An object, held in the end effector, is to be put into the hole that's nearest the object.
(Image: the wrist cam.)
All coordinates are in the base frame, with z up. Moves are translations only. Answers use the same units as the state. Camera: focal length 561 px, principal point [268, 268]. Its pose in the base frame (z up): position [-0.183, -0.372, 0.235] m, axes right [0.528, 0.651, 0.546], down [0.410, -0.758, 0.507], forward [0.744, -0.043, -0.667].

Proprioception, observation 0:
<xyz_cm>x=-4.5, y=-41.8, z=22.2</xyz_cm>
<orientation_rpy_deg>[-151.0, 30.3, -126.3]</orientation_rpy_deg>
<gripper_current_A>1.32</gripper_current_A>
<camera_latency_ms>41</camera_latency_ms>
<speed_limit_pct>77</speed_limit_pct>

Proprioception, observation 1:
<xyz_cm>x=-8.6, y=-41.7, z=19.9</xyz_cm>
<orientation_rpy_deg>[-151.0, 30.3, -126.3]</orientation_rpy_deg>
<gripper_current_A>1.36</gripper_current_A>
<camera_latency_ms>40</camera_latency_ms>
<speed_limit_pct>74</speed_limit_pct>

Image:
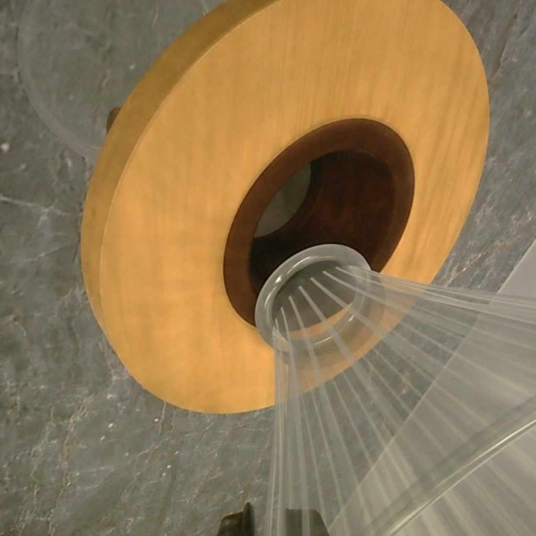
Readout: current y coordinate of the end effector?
-41.7 cm
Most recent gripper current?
1.36 A
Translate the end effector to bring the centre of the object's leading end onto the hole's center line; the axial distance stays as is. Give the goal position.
x=-9.2, y=-40.2, z=19.9
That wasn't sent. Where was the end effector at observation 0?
x=-4.5, y=-41.8, z=22.2
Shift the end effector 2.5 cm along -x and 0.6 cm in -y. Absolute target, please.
x=-11.1, y=-42.3, z=19.9
